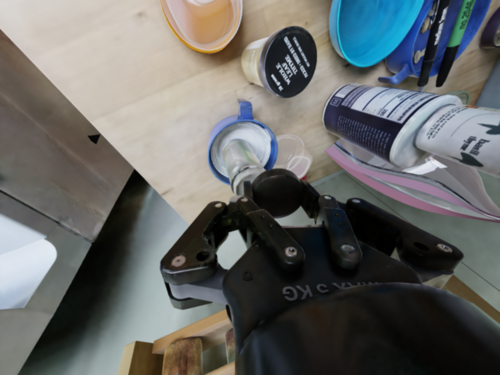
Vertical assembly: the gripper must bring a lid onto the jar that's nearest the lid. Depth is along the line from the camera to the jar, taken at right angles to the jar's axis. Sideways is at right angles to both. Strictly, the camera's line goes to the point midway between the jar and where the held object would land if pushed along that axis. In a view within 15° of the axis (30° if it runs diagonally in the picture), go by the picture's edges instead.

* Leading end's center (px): [275, 191]
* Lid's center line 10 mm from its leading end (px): [277, 197]
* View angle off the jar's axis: 40 degrees
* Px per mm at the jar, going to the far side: 0.7
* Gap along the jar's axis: 31.1 mm
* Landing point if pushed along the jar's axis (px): [264, 174]
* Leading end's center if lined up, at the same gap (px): [261, 206]

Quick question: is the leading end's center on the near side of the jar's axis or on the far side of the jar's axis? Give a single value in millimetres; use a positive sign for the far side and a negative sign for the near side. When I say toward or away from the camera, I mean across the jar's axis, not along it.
-9.8

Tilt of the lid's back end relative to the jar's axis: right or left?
Left

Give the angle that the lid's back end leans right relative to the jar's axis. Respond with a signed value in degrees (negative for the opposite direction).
-9

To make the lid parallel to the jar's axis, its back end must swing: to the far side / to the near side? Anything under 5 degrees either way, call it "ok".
Far side

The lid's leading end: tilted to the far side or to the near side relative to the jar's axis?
Far side
